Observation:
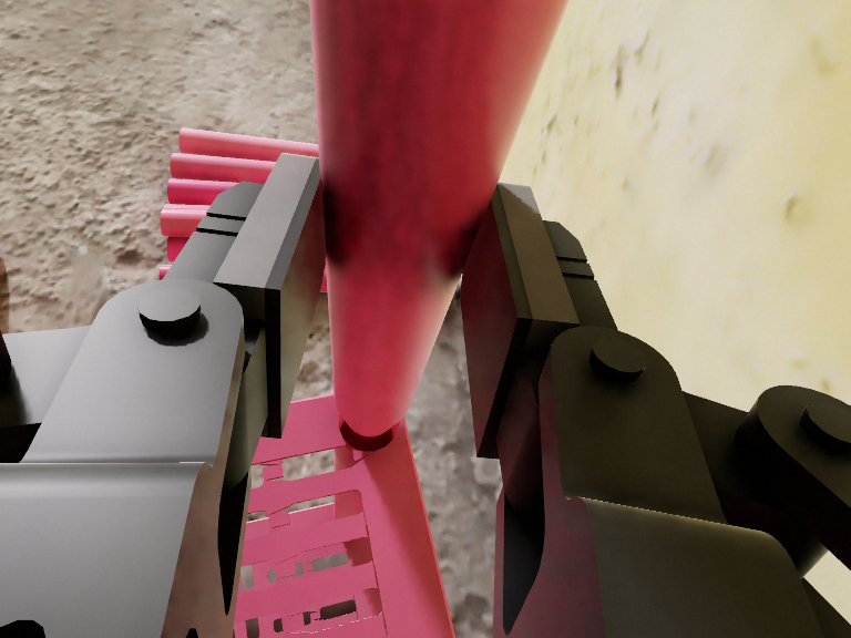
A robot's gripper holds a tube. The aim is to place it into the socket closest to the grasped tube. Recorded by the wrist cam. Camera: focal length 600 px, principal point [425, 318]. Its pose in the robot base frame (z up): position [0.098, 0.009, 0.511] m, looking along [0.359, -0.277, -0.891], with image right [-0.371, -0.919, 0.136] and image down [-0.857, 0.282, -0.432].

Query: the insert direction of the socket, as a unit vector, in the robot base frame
[0.00, 0.00, -1.00]
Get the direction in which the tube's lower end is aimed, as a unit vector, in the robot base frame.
[0.04, -0.03, -1.00]
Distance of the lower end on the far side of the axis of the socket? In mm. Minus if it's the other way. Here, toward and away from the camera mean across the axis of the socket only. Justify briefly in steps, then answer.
Lower end at [370, 411], socket at [368, 422]
Gap along the axis ≈ 3.7 mm
Pushed straight in, it lands at [369, 414]
Its miss has a component of 7.5 px away from the camera
Scale that way ≈ 2.71 px/mm
Offset = 7.5 / 2.71 = 2.8 mm
So: 2.8
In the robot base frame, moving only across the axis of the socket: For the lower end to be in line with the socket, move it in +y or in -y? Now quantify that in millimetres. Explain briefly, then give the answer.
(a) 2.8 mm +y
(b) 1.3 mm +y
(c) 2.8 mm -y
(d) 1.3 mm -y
Move right ≈ 0.1 mm, along [-0.50, -0.87, 0.00]
Move away from the camera ≈ -2.8 mm, along [0.87, -0.50, 0.00]
y: 0.1 × -0.87 + -2.8 × -0.5 = 1.3 mm
So: b
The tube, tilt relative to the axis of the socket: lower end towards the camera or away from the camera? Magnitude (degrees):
away, 3°
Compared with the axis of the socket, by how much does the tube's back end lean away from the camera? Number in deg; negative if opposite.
-3
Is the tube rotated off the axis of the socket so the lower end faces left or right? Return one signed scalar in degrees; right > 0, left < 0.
0
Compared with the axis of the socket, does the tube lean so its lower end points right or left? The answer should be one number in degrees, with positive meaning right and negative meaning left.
0
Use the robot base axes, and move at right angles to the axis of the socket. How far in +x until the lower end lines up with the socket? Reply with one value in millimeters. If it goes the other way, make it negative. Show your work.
Move right ≈ 0.1 mm, along [-0.50, -0.87, 0.00]
Move away from the camera ≈ -2.8 mm, along [0.87, -0.50, 0.00]
x: 0.1 × -0.5 + -2.8 × 0.87 = -2.5 mm
So: -2.5
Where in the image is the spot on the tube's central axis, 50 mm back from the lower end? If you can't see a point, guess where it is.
[377, 367]
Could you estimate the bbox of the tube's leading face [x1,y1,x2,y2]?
[344, 387, 395, 436]
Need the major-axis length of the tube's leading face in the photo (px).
51 px
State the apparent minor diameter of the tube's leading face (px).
49 px
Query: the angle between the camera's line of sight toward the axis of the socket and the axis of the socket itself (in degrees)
16°
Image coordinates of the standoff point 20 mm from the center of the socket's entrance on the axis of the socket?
[371, 405]
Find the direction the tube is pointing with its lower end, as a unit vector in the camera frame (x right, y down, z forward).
[-0.12, 0.39, 0.91]
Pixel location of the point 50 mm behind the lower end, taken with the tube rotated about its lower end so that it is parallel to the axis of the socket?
[379, 359]
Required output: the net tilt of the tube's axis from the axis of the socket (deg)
3°
